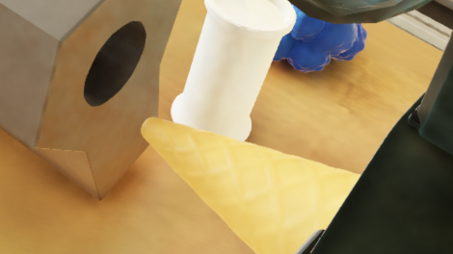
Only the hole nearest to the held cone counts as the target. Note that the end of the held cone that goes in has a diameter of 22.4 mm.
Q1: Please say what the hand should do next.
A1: Tilt the held cone's tail end 2° toward the bottom of the picture and 8° away from the viewer, pivoting on its leading end. Shift the held cone 8 mm toward the top of the picture and 8 mm toward the viewer. Then guide it straight in.
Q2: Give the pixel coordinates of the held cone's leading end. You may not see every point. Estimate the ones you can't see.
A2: (144, 124)
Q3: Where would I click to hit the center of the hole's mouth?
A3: (116, 64)
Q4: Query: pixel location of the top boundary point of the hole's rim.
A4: (142, 23)
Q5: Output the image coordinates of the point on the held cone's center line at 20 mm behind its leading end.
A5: (210, 163)
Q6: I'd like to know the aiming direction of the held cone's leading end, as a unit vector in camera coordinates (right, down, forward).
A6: [-0.78, -0.45, 0.44]
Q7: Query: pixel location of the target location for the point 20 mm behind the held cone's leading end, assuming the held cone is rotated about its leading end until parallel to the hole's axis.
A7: (211, 168)
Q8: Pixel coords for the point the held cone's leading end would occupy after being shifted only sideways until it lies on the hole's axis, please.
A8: (154, 88)
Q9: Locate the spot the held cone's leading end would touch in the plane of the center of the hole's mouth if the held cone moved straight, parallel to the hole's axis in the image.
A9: (108, 100)
